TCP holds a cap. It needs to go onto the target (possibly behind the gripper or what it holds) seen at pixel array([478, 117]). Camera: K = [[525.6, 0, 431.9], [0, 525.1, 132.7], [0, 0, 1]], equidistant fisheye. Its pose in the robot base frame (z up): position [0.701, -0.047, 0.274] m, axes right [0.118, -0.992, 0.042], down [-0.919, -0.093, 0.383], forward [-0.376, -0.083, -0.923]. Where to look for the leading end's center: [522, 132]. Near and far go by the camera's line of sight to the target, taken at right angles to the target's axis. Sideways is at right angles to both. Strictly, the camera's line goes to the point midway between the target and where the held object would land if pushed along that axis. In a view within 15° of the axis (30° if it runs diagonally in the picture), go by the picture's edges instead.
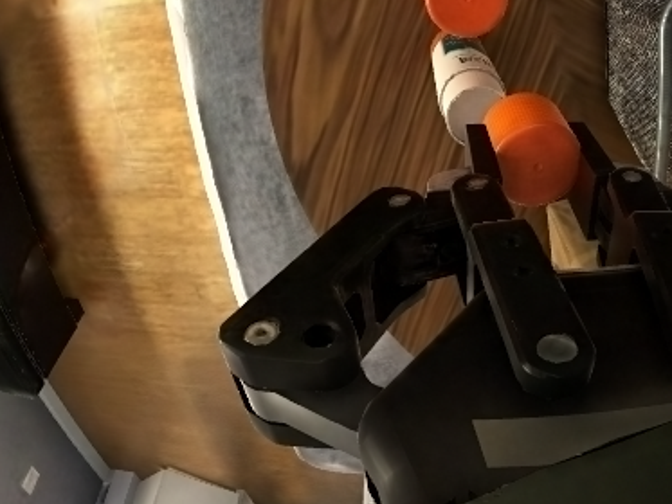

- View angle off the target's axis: 22°
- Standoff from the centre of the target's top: 19.8 mm
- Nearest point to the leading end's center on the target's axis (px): [486, 139]
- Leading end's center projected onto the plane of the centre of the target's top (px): [511, 111]
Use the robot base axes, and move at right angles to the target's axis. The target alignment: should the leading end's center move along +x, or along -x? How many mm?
-x, 3.7 mm
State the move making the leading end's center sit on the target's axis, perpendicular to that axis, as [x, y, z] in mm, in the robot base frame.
[-3.7, 11.5, 0.0]
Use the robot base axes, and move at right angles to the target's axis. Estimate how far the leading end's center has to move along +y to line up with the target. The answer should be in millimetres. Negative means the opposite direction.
11.5
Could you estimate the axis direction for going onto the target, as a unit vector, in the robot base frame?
[0.00, 0.00, -1.00]
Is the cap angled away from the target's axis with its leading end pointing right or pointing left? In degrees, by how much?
Right, 2°
